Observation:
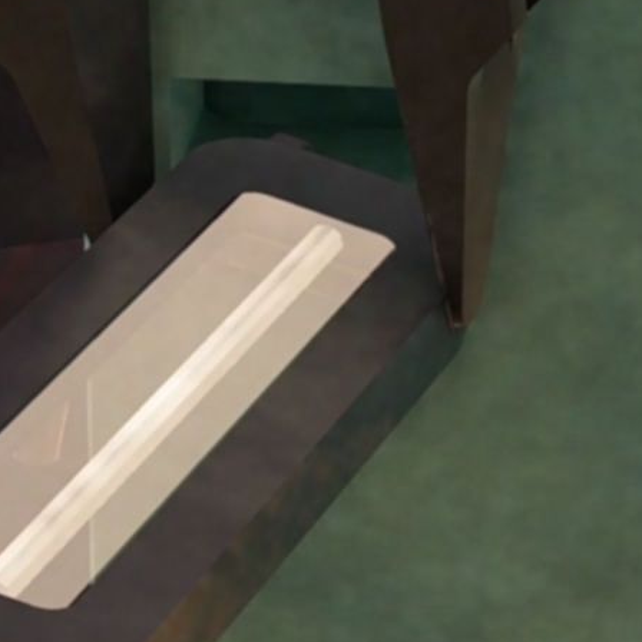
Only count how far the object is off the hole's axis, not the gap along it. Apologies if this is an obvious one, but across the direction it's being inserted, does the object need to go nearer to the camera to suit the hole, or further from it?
nearer
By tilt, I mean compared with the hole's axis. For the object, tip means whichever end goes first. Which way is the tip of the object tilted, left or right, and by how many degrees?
Right, 13 degrees
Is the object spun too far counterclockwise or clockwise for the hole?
Clockwise
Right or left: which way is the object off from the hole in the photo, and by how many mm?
Right, 6.1 mm
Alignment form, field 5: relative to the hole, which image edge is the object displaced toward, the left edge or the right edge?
Right edge
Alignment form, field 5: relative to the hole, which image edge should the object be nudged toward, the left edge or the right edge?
Left edge
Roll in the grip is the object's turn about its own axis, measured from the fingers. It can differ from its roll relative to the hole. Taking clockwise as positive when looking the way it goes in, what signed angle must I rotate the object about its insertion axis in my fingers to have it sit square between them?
-18°
